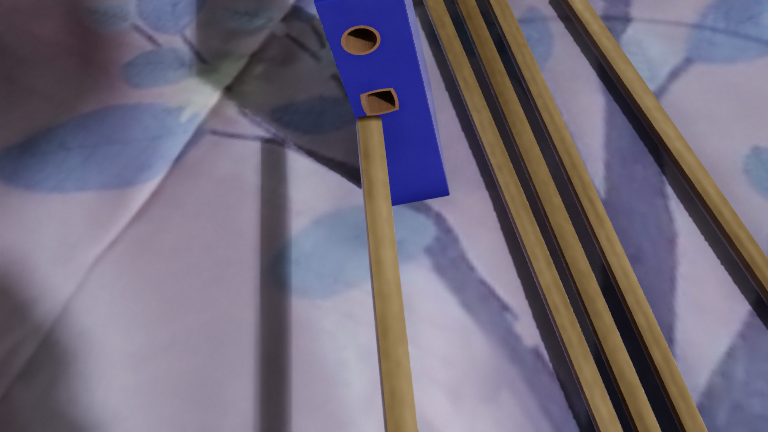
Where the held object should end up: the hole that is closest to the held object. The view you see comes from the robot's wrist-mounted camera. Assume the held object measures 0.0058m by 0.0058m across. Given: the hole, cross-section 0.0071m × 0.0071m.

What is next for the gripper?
Turn the held object 13° anticlockwise, as seen from its tail end. Shift the held object 3.1 mm to the right and 3.6 mm further from the camera. Then guide it straight in.
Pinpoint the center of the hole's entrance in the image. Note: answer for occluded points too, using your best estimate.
(379, 102)
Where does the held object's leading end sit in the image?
(368, 122)
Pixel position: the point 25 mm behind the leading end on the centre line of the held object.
(378, 210)
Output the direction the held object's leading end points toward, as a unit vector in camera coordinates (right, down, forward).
[-0.09, -0.81, 0.58]
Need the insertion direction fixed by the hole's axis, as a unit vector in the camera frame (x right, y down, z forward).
[-0.09, -0.82, 0.56]
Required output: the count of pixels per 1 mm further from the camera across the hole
2.9
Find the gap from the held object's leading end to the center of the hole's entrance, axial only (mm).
8.9
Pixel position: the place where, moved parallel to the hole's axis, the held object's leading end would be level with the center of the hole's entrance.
(365, 93)
